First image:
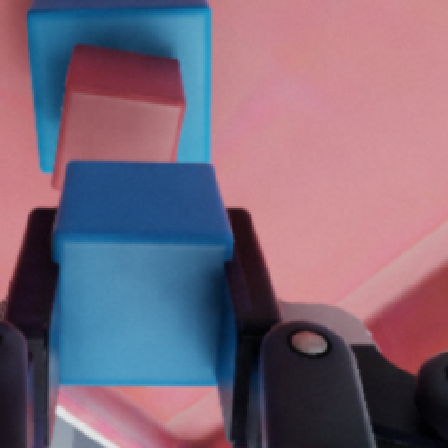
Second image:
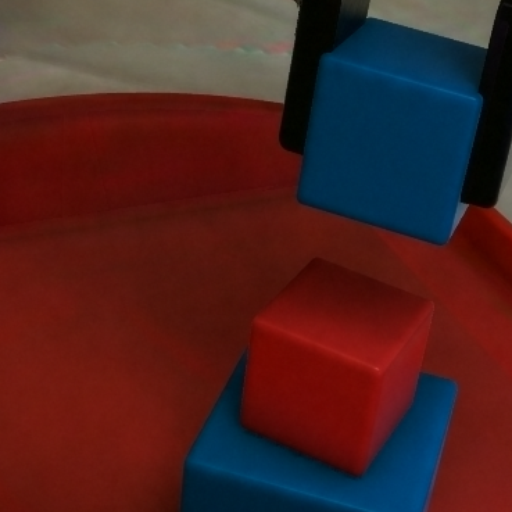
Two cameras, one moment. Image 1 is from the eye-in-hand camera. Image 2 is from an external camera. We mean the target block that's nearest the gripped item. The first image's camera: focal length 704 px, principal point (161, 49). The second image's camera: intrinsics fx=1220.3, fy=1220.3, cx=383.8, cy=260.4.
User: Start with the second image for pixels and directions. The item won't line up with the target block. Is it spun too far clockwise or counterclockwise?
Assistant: It's spun 7° too far counterclockwise.
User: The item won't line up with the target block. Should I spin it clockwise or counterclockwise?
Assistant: Spin it 7° clockwise.
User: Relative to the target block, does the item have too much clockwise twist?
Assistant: No.
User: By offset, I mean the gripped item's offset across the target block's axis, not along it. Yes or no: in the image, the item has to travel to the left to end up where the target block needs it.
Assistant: Yes
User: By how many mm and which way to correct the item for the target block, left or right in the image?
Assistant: 4 mm left
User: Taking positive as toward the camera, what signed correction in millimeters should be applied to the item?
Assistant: -2 mm
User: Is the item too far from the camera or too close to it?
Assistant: Too close to the camera, by 2 mm.
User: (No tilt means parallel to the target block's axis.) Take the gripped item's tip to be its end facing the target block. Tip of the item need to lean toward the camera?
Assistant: No
